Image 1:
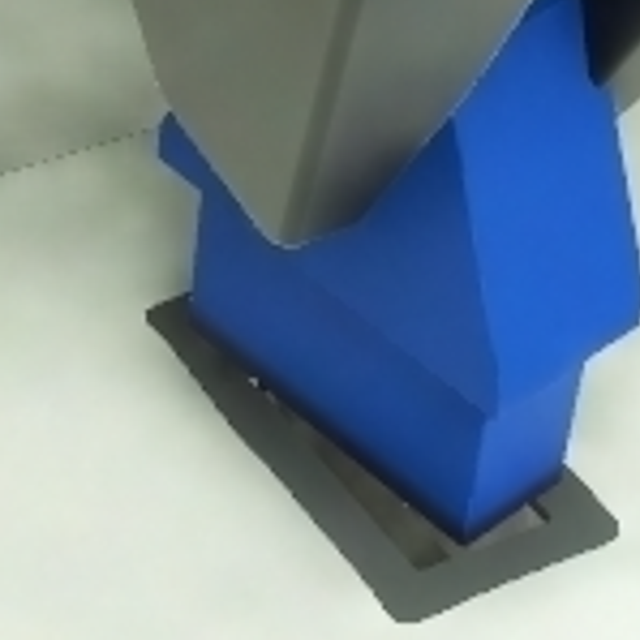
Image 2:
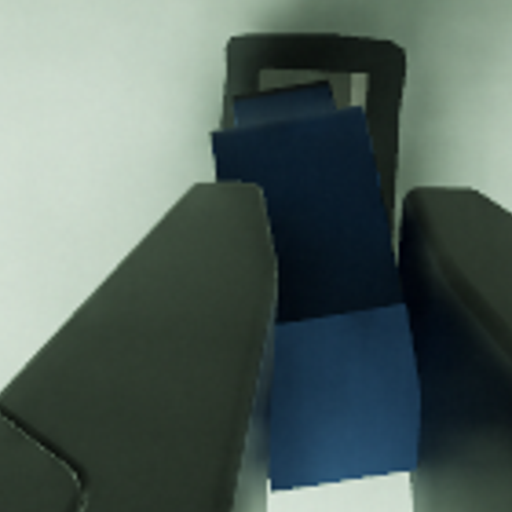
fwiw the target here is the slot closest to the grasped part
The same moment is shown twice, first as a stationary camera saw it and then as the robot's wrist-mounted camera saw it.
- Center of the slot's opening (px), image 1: (374, 418)
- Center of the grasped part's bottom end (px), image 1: (371, 402)
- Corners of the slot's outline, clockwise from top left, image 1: (201, 322), (336, 277), (556, 520), (416, 574)
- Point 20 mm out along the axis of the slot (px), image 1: (407, 69)
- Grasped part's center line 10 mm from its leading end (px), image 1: (395, 243)
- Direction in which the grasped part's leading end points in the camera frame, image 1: [-0.13, 0.73, 0.67]
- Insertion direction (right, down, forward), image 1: [-0.09, 0.78, 0.62]
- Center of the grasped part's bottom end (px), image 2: (302, 214)
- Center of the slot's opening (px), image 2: (305, 208)
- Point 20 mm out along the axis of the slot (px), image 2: (336, 316)
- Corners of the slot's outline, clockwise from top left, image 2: (258, 66), (370, 72), (350, 347), (241, 341)
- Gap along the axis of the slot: 1 mm
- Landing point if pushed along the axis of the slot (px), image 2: (300, 209)
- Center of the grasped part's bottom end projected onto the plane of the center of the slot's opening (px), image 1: (370, 421)

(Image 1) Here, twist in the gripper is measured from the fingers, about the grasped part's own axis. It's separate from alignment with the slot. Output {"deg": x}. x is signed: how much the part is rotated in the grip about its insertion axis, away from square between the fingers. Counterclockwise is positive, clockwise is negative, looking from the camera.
{"deg": 11}

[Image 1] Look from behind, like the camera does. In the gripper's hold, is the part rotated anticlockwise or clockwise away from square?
It's rotated anticlockwise by 11 degrees.

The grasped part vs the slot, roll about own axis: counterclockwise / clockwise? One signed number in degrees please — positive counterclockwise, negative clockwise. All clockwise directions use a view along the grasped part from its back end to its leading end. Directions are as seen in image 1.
14

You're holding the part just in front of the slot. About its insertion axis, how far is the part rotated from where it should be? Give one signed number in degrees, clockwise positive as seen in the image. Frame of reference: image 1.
-14°

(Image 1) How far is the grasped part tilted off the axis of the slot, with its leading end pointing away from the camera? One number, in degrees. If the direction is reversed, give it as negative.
4

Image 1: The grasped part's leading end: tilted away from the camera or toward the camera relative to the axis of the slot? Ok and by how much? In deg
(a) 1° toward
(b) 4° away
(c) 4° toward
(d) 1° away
b
